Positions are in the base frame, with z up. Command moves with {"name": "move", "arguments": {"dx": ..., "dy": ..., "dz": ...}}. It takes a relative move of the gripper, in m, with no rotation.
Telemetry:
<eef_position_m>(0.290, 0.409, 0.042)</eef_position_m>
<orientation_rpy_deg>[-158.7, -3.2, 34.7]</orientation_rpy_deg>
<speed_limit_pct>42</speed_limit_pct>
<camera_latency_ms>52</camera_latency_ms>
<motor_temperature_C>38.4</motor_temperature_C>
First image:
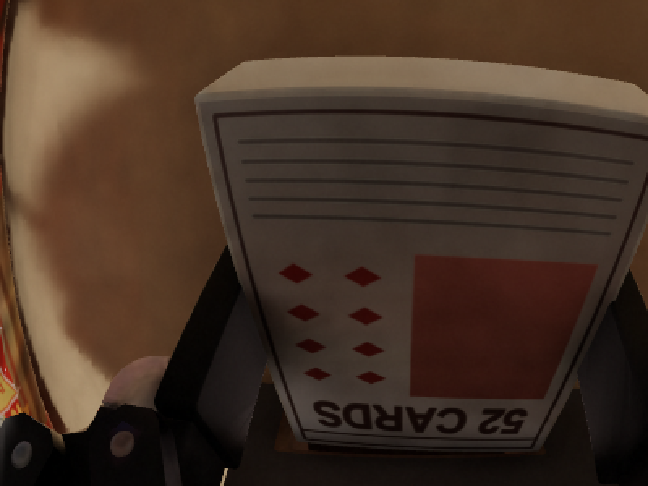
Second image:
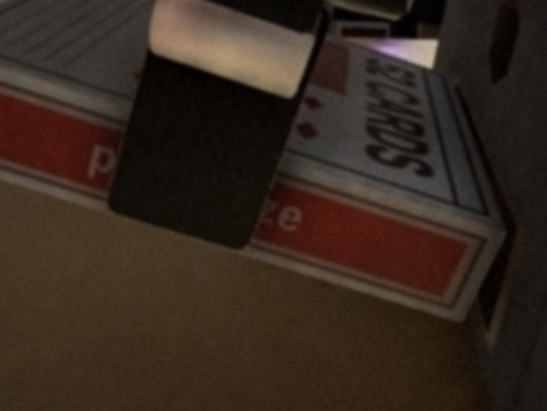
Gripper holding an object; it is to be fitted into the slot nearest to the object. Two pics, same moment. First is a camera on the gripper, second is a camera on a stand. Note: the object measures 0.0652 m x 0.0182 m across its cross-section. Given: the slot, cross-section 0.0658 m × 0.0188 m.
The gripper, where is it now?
(0.290, 0.409, 0.042)

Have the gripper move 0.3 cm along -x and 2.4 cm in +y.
{"name": "move", "arguments": {"dx": -0.003, "dy": 0.024, "dz": 0.000}}
